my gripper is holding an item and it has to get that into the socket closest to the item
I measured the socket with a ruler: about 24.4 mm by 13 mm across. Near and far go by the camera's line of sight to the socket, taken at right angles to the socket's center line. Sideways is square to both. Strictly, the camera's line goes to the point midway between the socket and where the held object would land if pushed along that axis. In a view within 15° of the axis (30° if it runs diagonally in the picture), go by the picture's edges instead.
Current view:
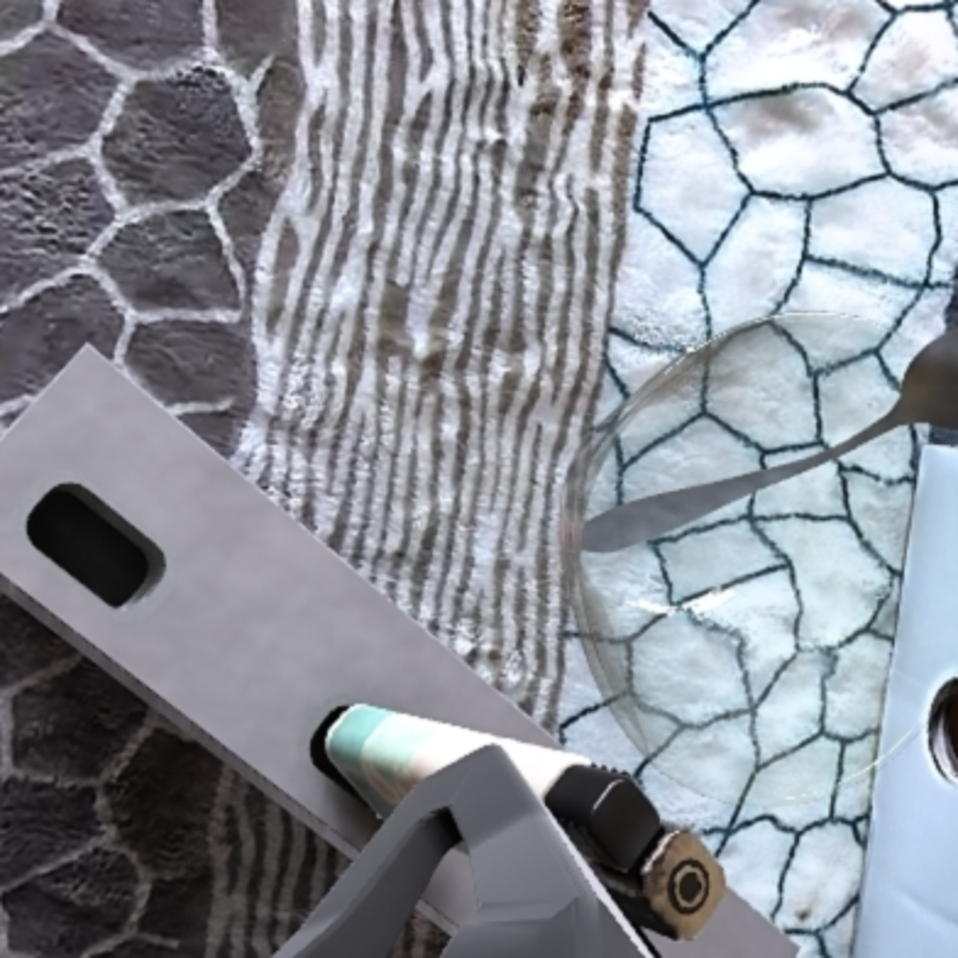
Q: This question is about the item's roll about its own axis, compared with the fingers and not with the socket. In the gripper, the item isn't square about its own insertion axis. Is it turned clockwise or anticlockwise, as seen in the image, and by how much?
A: anticlockwise, 2°
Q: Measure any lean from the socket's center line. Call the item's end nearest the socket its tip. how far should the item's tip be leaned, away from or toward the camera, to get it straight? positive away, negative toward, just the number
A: +5°
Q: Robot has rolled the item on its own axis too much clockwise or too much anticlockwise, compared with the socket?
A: clockwise
